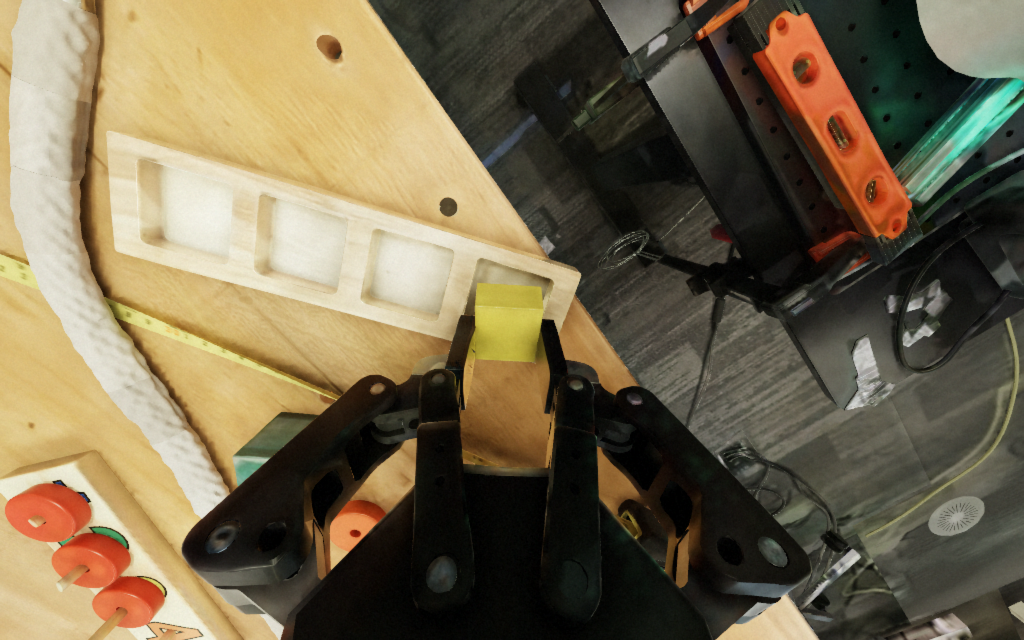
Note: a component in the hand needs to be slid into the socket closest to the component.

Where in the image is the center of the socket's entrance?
(505, 304)
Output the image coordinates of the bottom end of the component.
(507, 312)
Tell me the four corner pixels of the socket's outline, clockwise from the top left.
(478, 256), (555, 280), (531, 348), (458, 328)
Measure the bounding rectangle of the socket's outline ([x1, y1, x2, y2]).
[458, 256, 555, 348]
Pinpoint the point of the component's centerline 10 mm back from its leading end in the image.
(507, 326)
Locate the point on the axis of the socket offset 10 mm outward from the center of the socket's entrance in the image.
(505, 310)
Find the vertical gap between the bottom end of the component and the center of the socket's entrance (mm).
13.2
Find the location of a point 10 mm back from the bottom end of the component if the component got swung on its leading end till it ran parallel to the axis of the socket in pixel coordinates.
(507, 319)
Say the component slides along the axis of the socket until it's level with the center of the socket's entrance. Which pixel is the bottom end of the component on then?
(506, 304)
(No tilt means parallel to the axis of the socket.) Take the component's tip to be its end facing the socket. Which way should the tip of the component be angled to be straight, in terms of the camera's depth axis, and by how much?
Away from the camera, 23°
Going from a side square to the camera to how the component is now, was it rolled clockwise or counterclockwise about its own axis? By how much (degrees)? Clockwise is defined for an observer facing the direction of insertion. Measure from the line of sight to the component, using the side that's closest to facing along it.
3° clockwise
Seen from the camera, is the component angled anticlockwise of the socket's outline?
Yes
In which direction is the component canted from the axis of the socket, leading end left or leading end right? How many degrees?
1° right
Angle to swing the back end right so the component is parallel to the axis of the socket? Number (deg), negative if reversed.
+1
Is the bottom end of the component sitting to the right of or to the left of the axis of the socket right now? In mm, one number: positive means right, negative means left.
+0.5
